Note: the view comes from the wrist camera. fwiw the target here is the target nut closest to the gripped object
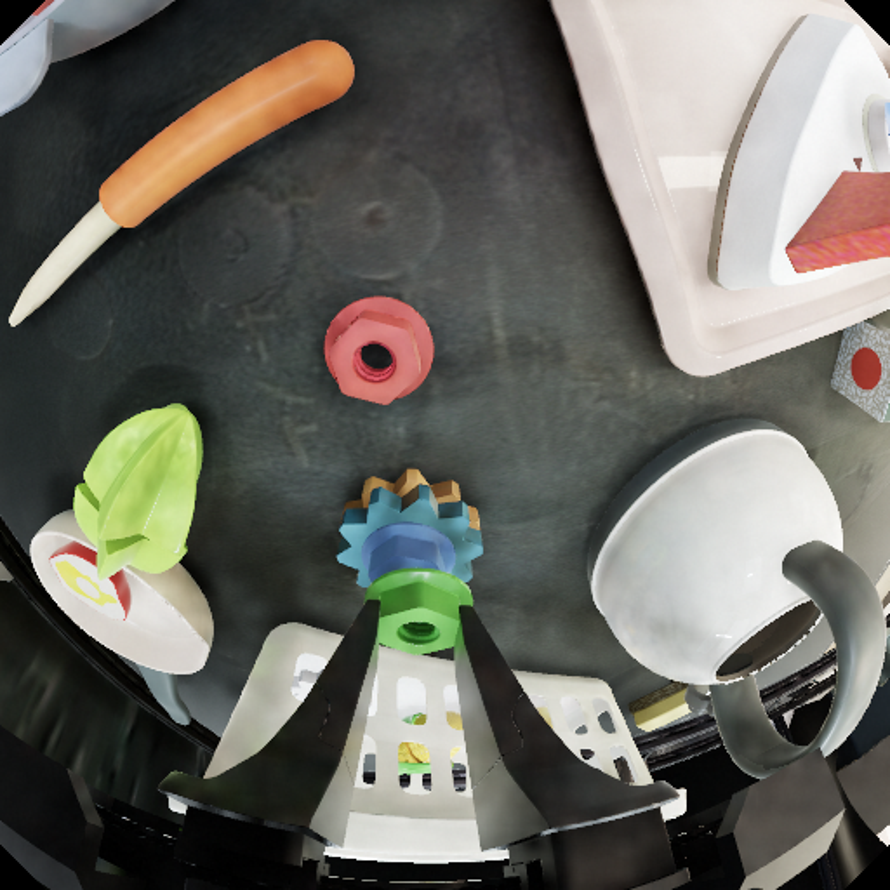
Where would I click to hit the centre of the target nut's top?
[407, 582]
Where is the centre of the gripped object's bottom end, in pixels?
[418, 601]
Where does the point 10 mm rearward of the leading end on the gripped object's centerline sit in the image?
[418, 627]
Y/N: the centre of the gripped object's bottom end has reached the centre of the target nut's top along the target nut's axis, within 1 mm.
No
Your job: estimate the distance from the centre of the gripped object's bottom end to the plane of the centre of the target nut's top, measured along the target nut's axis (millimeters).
10.4
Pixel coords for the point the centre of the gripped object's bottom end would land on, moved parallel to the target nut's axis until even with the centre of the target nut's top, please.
[419, 577]
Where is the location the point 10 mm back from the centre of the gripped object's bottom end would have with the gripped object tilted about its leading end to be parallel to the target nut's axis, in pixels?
[418, 627]
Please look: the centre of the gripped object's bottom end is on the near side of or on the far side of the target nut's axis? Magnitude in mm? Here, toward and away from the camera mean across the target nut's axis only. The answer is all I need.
2.9 mm to the near side
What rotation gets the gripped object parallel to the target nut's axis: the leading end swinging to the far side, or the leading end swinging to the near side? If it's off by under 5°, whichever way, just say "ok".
ok
